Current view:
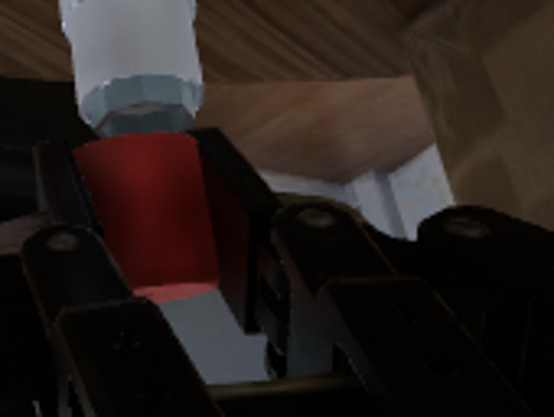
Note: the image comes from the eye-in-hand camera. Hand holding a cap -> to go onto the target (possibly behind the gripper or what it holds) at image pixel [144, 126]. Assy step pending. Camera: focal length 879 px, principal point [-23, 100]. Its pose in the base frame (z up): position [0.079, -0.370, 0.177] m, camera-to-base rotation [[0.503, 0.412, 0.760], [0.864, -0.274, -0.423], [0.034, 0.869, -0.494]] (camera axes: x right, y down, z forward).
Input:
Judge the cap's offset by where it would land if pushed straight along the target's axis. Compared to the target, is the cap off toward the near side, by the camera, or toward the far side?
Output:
Toward the far side, 5.9 mm.

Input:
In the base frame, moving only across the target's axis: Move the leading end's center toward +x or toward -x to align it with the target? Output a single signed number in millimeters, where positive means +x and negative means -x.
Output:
-4.5

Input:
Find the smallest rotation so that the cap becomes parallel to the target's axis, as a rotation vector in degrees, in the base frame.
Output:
[-2, -9, 0]

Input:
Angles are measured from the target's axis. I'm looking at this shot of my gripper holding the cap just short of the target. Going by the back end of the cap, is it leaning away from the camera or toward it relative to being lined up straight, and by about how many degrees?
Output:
Away from the camera, 9°

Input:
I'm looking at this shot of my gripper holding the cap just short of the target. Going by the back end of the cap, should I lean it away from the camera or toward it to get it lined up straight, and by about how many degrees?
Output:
Toward the camera, 9°

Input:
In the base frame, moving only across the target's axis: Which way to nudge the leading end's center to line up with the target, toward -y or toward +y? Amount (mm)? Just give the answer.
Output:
+y, 5.2 mm

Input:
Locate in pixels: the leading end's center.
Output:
[128, 154]

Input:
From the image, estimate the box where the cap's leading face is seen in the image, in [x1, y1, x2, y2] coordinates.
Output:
[59, 131, 198, 174]

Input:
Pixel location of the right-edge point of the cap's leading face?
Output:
[199, 144]

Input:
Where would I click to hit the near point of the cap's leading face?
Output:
[125, 133]

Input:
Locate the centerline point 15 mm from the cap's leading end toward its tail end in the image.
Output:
[141, 232]

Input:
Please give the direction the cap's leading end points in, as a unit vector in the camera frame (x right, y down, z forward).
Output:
[-0.09, -0.93, 0.35]

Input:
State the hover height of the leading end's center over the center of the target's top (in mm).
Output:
2.5 mm

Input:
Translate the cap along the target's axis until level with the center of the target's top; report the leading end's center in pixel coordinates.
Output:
[127, 142]

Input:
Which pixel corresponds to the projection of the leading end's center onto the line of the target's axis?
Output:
[145, 138]
